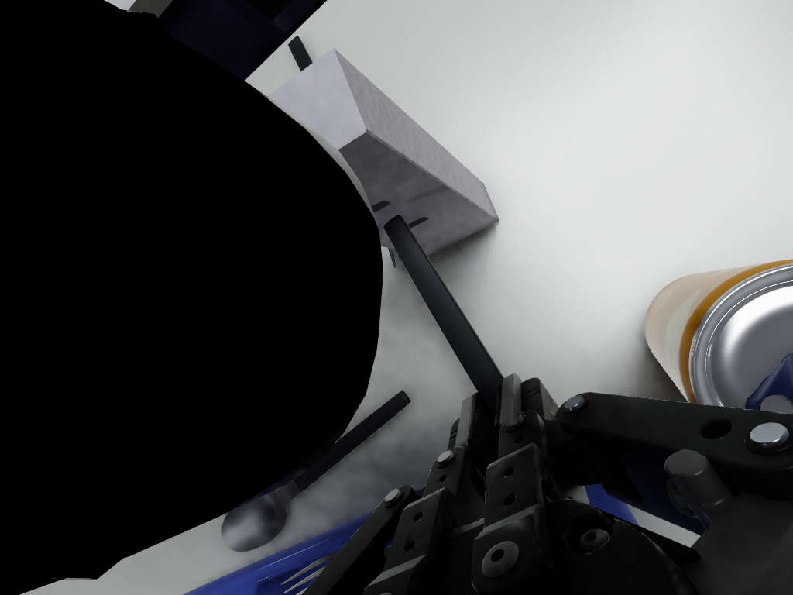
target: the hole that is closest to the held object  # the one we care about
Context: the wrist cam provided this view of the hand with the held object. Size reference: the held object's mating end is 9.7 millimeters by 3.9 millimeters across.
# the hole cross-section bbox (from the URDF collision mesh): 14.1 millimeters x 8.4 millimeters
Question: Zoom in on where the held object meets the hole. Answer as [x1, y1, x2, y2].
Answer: [300, 170, 430, 300]
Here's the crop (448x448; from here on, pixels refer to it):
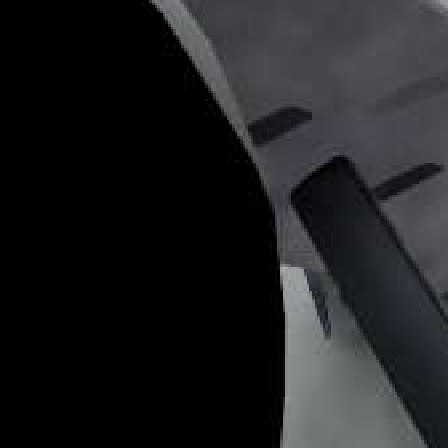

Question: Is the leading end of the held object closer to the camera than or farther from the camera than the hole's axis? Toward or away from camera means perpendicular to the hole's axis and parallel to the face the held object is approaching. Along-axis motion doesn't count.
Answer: farther

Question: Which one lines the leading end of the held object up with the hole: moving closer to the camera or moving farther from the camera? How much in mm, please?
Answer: 4 mm closer

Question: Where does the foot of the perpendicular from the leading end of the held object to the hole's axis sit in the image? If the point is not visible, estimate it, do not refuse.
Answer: (268, 180)

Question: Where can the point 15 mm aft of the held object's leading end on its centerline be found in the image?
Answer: (379, 279)

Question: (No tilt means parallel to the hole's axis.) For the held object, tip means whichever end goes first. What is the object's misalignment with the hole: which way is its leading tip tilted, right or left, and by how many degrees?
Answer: Left, 8.5 degrees

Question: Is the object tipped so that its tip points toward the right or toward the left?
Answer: Its tip points toward the left.

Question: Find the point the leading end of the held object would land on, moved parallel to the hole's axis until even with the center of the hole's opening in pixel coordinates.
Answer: (298, 129)

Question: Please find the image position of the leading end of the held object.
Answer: (315, 171)

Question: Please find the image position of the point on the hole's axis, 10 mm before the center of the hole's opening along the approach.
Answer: (282, 216)

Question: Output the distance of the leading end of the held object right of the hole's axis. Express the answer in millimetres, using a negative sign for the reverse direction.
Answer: +5

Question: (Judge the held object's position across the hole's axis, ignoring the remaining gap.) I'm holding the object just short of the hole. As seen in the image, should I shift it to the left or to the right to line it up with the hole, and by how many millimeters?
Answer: To the left, 5 mm

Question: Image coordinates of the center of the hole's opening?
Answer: (251, 137)

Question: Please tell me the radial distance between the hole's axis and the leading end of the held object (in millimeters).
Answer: 7
